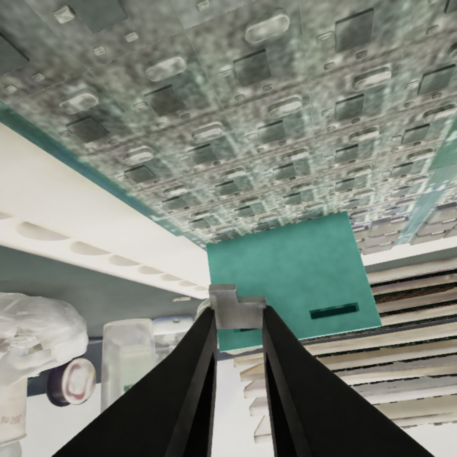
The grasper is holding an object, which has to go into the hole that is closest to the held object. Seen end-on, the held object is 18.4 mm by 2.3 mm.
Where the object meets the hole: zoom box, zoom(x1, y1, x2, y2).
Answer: zoom(160, 230, 290, 360)
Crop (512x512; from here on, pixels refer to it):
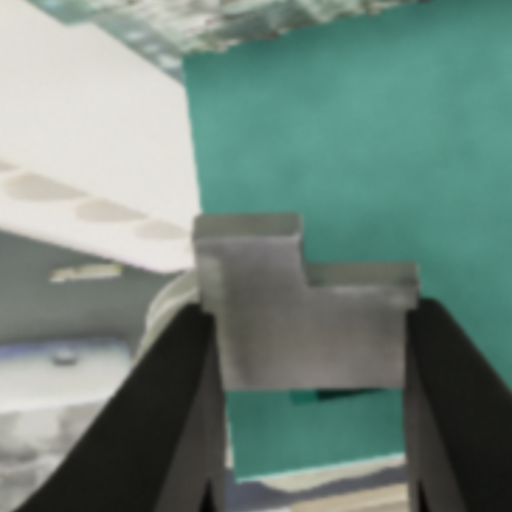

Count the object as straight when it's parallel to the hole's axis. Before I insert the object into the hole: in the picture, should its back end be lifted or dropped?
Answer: Dropped

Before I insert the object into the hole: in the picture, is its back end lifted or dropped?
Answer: Lifted

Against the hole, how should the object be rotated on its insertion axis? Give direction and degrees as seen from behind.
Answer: Anticlockwise 4°

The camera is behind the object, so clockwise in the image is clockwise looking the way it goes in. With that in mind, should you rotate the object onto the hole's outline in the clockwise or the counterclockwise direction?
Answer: Rotate it in the counterclockwise direction.

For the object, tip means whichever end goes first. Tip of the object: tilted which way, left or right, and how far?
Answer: 11° to the left

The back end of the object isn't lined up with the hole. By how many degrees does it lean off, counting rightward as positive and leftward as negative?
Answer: +11°

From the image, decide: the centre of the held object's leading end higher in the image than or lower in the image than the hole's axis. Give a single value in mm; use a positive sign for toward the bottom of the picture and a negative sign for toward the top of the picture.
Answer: 1.7

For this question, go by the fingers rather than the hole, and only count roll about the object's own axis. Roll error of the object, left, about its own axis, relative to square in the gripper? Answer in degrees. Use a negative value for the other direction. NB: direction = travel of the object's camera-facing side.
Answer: 0
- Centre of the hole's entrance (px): (374, 374)
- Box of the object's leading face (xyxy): [209, 367, 417, 392]
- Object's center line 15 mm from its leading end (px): (308, 266)
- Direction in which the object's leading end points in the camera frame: [0.05, 0.80, 0.59]

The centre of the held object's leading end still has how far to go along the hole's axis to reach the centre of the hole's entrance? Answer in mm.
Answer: Hard to tell from nearly end-on: probably 15 to 31 mm. A side view would settle it.
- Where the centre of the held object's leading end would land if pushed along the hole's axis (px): (377, 390)
